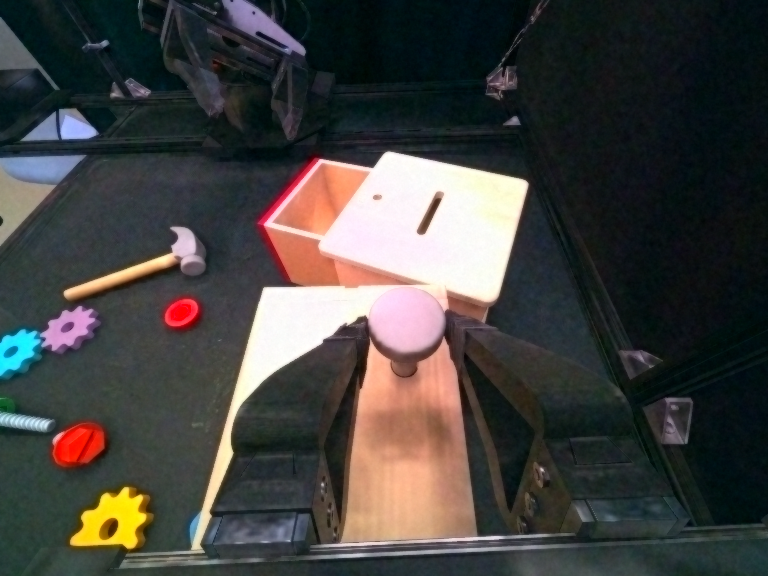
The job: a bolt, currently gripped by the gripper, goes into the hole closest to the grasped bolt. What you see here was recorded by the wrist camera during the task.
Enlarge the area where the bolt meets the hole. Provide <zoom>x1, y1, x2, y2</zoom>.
<zoom>350, 310, 450, 410</zoom>
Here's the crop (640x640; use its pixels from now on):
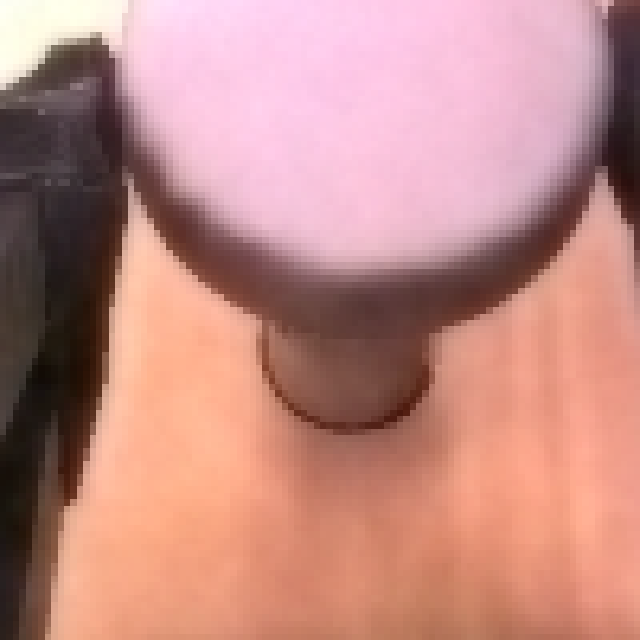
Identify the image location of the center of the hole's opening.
(348, 344)
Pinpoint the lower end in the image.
(345, 351)
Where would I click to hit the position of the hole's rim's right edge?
(440, 348)
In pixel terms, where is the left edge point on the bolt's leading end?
(268, 347)
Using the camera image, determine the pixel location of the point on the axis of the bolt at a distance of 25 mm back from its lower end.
(353, 235)
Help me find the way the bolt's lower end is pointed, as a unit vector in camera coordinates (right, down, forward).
[0.03, 0.56, 0.82]
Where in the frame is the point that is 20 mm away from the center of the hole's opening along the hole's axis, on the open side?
(351, 251)
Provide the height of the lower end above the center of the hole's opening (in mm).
2.3
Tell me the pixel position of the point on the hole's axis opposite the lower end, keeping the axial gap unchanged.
(349, 334)
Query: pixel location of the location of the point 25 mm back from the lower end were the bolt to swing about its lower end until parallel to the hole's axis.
(349, 231)
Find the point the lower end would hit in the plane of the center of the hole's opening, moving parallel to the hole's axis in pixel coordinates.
(345, 361)
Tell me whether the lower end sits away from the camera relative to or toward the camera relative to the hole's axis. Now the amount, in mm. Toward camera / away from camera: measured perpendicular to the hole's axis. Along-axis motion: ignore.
1.7 mm toward
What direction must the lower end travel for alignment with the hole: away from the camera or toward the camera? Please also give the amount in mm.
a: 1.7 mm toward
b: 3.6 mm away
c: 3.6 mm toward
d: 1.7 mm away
d
